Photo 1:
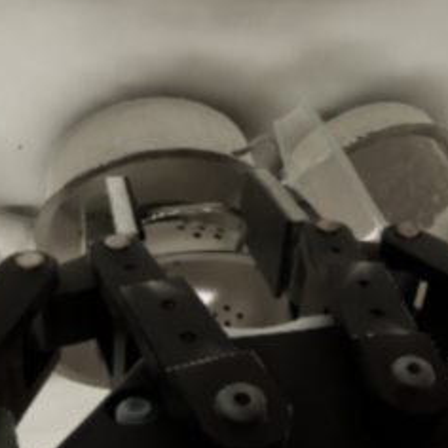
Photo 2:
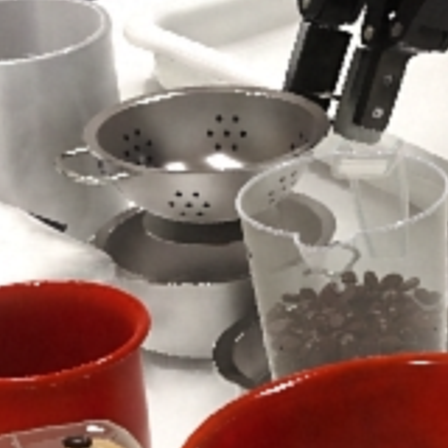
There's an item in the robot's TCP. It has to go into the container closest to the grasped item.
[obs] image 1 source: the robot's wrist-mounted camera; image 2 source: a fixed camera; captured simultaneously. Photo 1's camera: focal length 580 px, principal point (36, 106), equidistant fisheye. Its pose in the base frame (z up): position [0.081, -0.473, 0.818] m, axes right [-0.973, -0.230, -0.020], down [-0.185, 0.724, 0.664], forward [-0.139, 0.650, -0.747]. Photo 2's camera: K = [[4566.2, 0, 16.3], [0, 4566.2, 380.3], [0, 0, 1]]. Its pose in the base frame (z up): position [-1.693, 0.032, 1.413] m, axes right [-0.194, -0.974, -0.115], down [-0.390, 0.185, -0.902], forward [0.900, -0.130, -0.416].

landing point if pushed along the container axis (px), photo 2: (212, 233)
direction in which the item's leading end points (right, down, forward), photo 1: [0.02, -0.63, 0.78]
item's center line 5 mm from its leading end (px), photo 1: (159, 257)

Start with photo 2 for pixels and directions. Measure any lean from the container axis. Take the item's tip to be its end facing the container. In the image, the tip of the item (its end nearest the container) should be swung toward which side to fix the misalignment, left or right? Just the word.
right

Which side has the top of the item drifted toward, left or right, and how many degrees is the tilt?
Right, 2°
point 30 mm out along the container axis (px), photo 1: (166, 300)
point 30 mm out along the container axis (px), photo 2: (206, 166)
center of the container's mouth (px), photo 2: (213, 233)
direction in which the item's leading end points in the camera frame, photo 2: [0.07, 0.91, 0.40]
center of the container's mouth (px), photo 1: (158, 235)
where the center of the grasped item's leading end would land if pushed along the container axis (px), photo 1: (156, 235)
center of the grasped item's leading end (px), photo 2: (211, 220)
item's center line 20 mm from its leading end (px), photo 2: (208, 175)
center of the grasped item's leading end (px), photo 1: (157, 247)
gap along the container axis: 5.6 mm
